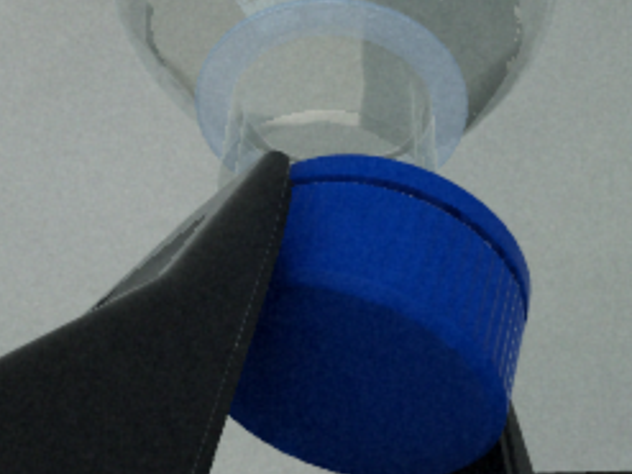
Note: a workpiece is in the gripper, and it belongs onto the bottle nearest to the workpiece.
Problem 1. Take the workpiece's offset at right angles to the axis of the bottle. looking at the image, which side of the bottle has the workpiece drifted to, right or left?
right

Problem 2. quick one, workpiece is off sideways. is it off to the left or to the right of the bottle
to the right

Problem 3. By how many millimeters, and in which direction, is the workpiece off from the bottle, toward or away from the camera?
0.9 mm away from the camera

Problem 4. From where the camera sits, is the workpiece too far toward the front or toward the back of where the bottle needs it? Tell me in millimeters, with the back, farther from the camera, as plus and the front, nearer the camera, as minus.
+0.9 mm

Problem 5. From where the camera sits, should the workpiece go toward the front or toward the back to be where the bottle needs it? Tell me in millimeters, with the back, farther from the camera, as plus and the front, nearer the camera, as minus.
-0.9 mm

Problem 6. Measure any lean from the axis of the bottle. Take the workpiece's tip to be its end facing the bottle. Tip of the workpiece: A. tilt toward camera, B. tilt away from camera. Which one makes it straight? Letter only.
A

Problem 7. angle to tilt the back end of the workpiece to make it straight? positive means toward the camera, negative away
-4°

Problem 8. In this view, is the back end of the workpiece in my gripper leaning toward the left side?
Yes

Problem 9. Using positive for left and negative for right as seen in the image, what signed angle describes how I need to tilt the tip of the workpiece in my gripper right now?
15°
